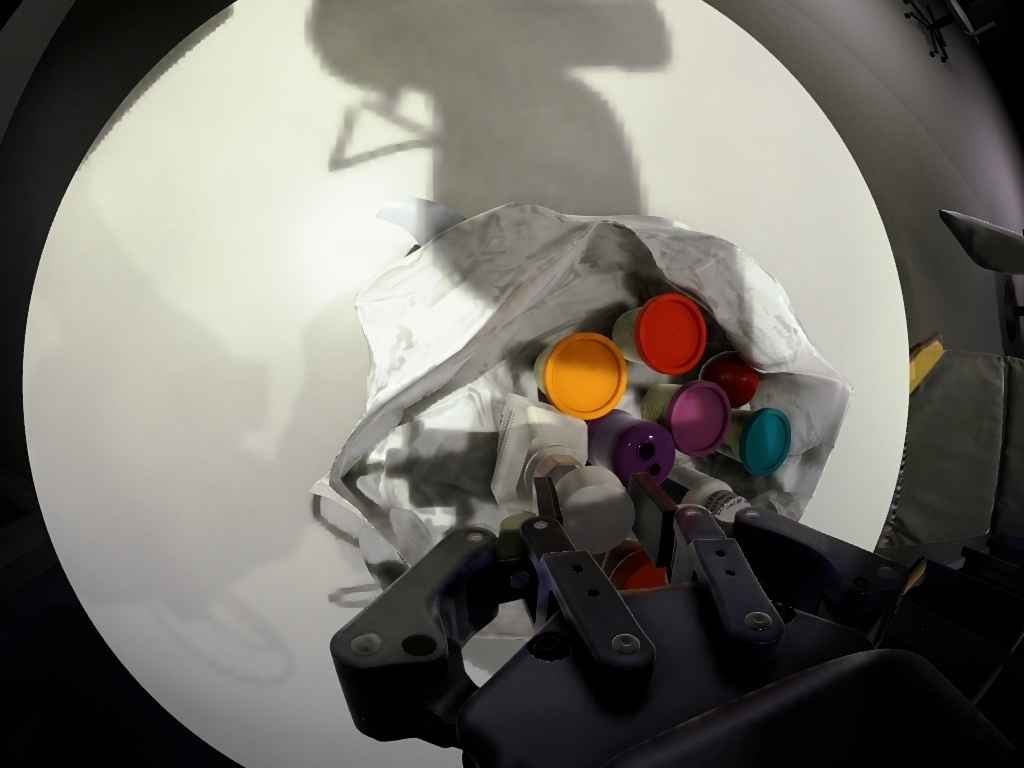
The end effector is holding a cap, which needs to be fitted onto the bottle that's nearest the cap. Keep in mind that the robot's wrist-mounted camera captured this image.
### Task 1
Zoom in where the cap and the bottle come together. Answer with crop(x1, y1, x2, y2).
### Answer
crop(510, 430, 640, 560)
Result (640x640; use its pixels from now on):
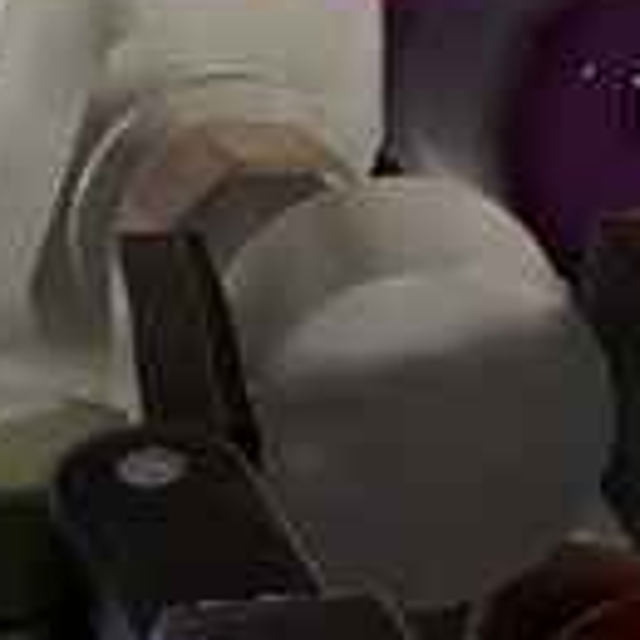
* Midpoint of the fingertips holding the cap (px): (386, 331)
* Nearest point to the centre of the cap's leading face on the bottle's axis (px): (356, 358)
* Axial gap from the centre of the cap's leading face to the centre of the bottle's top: 20 mm
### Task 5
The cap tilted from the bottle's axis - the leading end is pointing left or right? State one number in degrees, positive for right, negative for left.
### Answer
10
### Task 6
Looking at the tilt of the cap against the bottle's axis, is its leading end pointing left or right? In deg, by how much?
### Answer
Right, 10°
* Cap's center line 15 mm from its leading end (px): (419, 431)
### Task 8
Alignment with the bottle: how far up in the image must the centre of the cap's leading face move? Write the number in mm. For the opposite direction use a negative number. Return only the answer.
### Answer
-1
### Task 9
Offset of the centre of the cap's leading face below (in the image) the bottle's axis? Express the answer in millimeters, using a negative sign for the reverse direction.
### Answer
-1
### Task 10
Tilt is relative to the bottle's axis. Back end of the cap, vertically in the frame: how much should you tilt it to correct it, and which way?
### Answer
5°, up
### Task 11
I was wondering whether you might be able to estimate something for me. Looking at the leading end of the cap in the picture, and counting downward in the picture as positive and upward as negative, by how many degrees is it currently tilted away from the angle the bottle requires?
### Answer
-5°
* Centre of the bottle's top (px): (281, 284)
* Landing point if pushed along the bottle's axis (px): (306, 276)
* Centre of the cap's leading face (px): (383, 348)
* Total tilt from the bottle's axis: 11°
